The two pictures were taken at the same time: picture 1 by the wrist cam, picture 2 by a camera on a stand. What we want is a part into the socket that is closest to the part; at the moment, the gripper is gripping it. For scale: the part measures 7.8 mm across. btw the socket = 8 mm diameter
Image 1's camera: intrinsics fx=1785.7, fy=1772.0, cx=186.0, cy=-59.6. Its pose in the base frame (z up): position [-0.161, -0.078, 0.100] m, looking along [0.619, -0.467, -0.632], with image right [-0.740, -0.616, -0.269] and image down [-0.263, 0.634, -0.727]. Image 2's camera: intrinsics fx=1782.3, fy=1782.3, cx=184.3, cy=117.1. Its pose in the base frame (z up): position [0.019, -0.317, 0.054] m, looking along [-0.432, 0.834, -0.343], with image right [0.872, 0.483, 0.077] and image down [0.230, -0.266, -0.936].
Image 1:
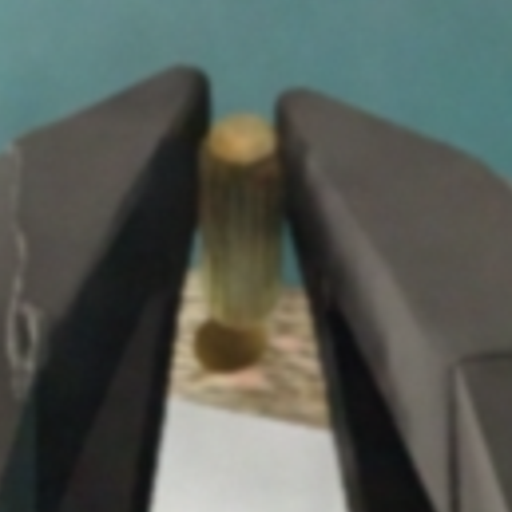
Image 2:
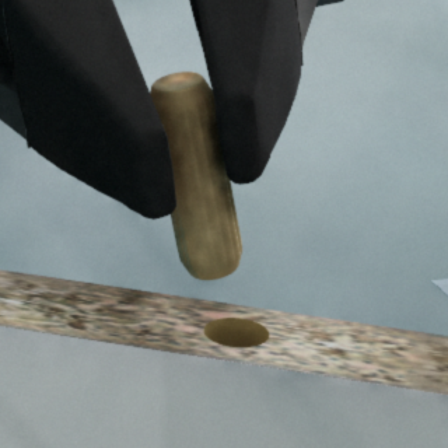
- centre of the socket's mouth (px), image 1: [230, 341]
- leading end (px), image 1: [240, 305]
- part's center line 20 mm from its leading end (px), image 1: [242, 171]
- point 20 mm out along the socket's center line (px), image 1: [176, 218]
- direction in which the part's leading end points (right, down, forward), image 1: [0.01, 0.74, 0.67]
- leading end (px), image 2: [214, 269]
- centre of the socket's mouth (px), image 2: [236, 333]
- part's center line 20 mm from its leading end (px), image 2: [184, 118]
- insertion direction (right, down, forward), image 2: [-0.08, 0.94, 0.34]
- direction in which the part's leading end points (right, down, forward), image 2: [0.18, 0.91, 0.37]
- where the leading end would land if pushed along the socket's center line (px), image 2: [209, 326]
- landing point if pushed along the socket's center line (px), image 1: [260, 351]

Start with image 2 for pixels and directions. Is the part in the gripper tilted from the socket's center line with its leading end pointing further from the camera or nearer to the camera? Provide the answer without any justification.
further

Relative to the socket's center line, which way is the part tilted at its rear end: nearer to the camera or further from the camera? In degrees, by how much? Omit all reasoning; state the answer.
nearer, 2.7°

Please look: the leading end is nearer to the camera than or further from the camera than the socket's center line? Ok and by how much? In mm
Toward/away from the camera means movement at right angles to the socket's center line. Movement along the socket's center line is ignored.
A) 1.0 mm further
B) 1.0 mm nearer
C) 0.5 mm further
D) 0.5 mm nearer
A

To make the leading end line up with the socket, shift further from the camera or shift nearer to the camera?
nearer

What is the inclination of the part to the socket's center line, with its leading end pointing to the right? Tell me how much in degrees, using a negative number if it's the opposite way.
14.7

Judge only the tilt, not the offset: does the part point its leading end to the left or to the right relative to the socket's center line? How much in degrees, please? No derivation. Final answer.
right, 14.7°
